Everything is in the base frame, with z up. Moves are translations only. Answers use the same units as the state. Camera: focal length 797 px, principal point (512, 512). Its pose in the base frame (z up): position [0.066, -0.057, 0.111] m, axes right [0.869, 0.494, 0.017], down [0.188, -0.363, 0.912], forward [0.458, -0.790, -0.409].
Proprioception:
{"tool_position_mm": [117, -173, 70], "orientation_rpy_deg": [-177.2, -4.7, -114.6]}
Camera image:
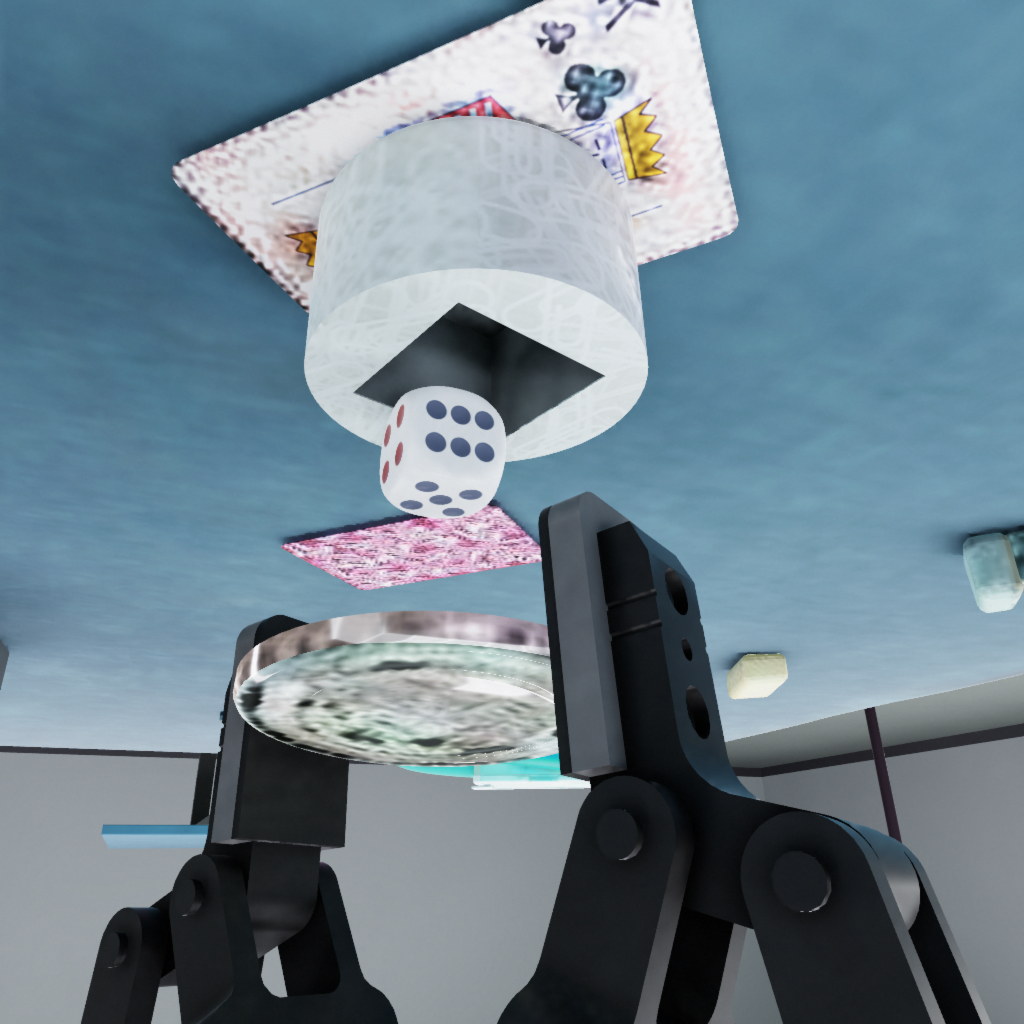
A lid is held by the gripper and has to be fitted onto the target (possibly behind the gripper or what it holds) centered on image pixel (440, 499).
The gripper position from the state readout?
[117, -173, 70]
